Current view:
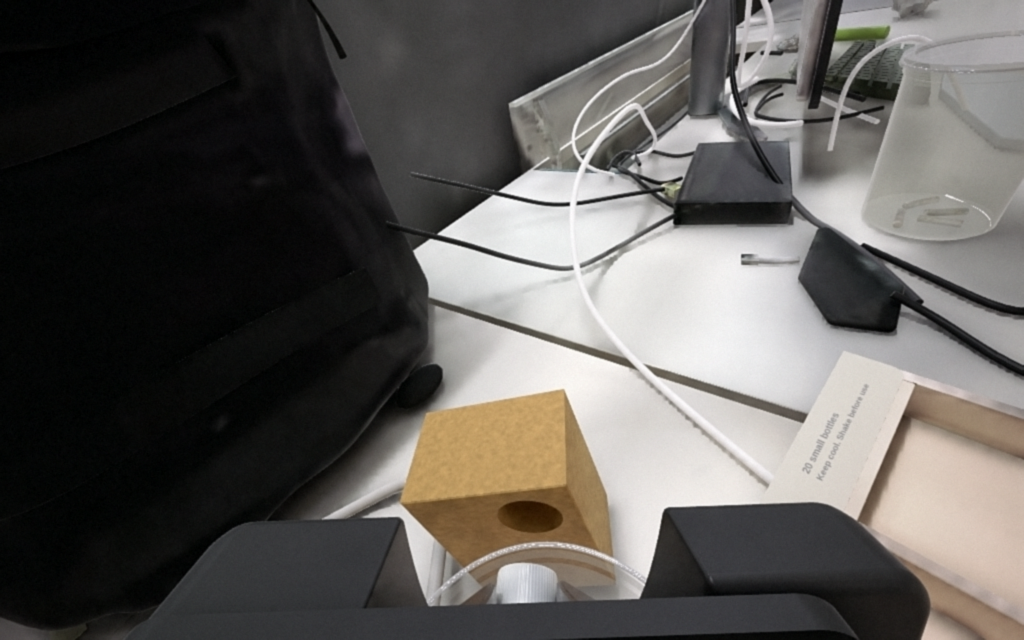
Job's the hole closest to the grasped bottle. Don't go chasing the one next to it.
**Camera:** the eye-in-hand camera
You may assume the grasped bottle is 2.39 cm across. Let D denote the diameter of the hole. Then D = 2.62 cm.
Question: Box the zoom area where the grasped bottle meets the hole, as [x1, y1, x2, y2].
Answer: [450, 460, 620, 630]
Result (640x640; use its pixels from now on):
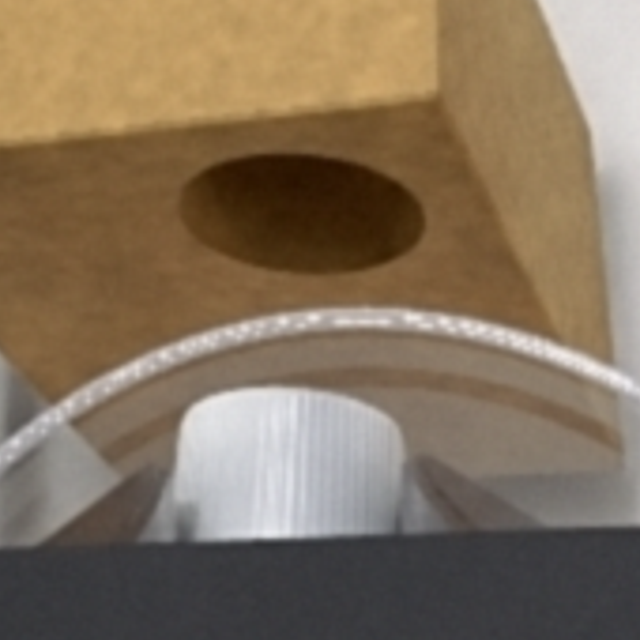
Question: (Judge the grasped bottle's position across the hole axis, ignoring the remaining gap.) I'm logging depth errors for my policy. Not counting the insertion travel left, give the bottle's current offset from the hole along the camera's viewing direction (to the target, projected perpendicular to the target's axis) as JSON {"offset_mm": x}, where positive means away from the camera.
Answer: {"offset_mm": -1.8}
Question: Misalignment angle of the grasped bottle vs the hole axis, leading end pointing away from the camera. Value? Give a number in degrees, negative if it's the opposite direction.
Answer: -0.5
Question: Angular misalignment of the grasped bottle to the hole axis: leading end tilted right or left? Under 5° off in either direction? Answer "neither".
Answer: neither
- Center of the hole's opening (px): (300, 216)
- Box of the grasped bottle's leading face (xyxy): [181, 382, 404, 470]
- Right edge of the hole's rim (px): (425, 226)
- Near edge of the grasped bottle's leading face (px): (294, 383)
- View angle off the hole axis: 64.2°
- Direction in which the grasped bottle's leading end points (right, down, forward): [0.07, -0.63, 0.77]
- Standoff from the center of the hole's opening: 20.9 mm
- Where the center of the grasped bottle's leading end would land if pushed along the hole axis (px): (302, 208)
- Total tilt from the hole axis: 0.6°
